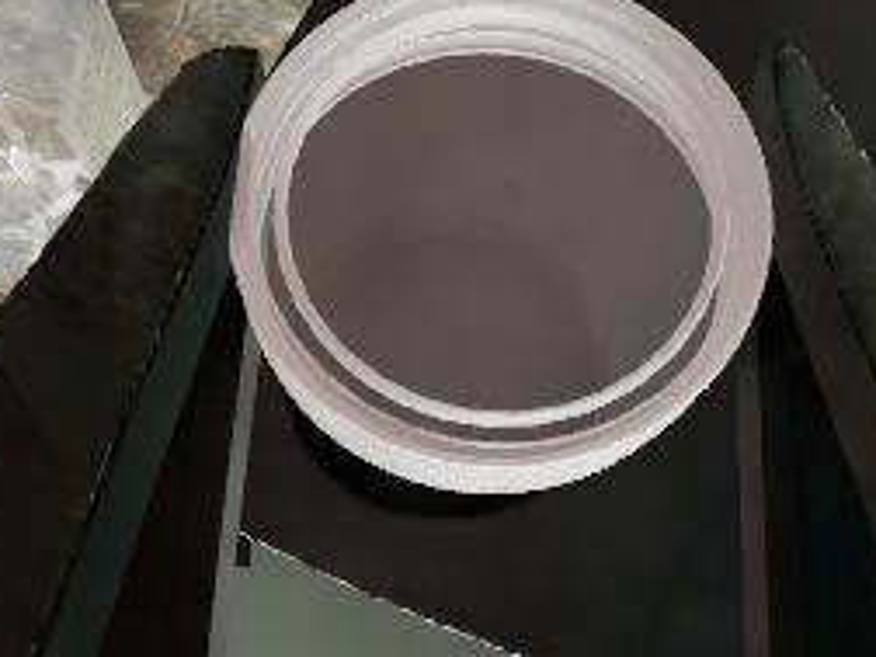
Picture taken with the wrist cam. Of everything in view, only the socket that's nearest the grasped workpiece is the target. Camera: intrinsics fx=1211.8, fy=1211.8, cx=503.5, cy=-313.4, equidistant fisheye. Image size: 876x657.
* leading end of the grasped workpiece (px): [491, 256]
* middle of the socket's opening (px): [443, 361]
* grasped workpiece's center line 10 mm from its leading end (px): [499, 219]
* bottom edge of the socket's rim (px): [440, 519]
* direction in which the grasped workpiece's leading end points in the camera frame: [-0.07, 0.69, 0.72]
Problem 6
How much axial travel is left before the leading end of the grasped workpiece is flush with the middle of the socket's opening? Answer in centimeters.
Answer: Can't tell exactly from nearly end-on: probably 5.10 to 6.80 cm. A side view would help.
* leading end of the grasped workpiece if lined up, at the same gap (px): [452, 208]
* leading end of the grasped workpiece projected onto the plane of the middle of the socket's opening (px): [468, 392]
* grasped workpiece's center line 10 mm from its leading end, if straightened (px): [497, 217]
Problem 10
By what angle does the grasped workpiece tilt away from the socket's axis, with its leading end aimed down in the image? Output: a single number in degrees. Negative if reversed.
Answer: -1
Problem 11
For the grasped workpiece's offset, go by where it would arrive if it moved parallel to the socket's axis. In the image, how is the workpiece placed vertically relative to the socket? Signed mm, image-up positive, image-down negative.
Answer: -4.3 mm
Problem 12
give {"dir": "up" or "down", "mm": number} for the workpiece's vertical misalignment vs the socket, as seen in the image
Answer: {"dir": "down", "mm": 4.3}
